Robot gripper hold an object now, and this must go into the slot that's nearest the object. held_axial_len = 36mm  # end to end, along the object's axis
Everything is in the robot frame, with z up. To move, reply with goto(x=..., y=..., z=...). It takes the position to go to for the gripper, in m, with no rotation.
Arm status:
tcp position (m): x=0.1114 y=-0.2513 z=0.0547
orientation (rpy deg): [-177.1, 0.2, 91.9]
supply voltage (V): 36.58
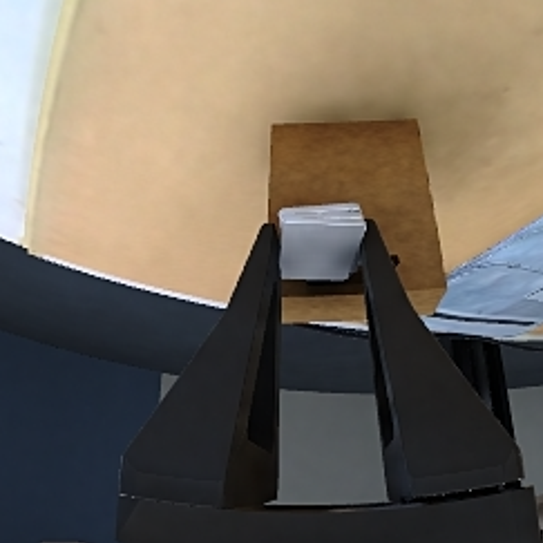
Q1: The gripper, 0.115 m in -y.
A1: goto(x=0.1114, y=-0.3663, z=0.0547)
